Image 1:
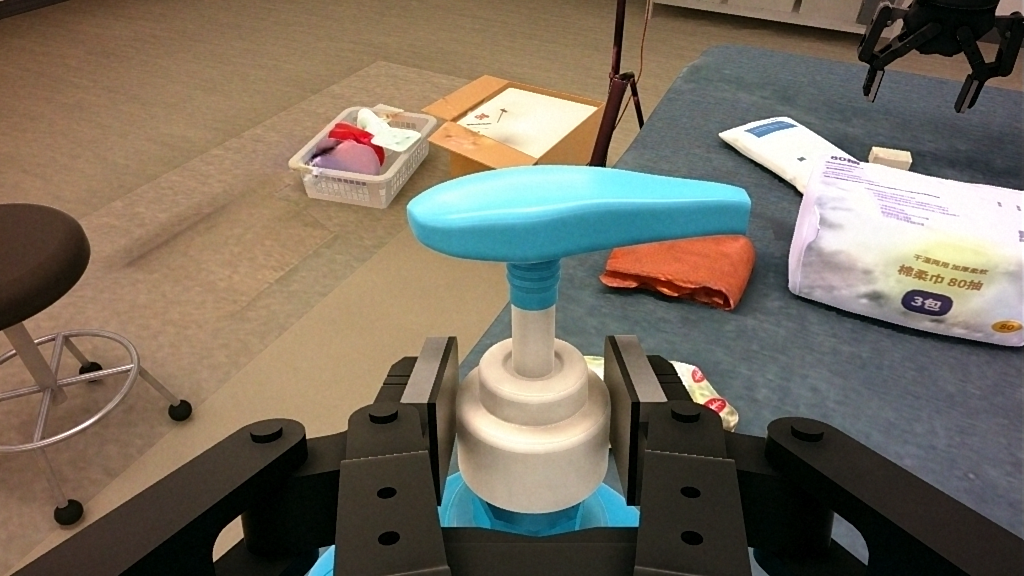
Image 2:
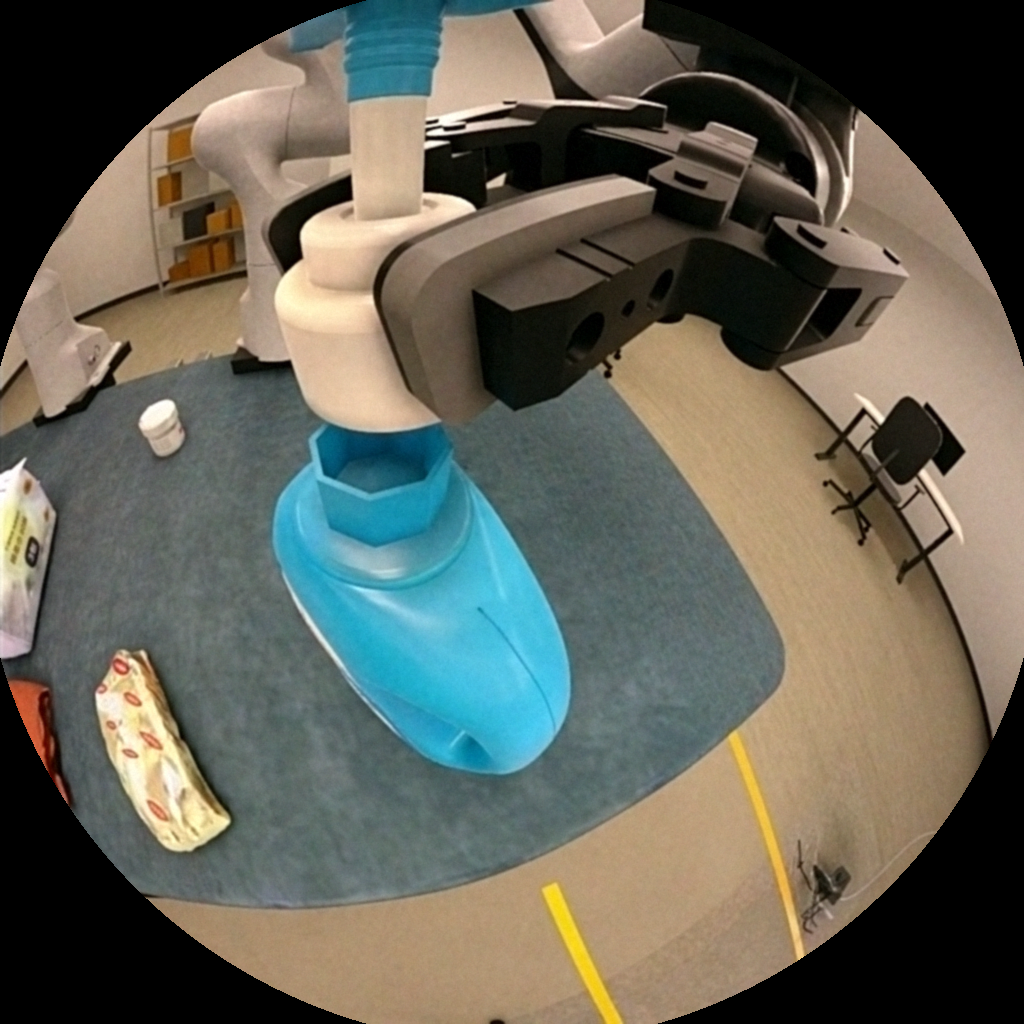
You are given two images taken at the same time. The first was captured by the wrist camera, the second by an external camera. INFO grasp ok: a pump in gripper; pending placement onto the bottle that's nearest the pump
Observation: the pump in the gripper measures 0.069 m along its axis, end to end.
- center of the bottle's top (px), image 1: [529, 483]
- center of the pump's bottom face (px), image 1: [532, 455]
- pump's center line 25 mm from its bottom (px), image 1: [533, 369]
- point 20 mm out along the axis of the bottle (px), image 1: [532, 434]
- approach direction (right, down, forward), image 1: [-0.01, 0.78, 0.63]
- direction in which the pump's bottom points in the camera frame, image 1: [0.01, 0.87, 0.48]
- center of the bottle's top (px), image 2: [379, 442]
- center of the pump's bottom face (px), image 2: [399, 357]
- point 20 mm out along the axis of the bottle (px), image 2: [378, 353]
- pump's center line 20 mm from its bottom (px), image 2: [390, 252]
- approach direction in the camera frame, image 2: [-0.23, 0.60, 0.77]
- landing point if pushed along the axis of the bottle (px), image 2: [396, 433]
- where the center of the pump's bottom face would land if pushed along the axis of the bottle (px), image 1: [530, 498]
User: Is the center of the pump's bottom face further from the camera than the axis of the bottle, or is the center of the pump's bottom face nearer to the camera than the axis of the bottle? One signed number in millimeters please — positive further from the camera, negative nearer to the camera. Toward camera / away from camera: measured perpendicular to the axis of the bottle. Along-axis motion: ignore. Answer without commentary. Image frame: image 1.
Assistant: -4
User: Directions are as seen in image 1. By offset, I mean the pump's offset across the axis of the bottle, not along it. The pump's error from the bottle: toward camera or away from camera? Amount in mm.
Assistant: Toward camera, 4 mm.
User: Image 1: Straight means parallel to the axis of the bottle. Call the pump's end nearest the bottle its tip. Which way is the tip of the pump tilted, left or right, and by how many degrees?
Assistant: Right, 2 degrees
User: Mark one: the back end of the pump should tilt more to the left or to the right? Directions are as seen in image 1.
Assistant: right
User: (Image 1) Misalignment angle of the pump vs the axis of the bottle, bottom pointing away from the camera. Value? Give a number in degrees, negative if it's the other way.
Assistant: -10
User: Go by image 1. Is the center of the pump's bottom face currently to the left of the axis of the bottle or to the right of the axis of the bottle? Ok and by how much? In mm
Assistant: 0 mm
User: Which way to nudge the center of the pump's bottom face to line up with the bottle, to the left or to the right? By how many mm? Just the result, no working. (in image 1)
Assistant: 0 mm
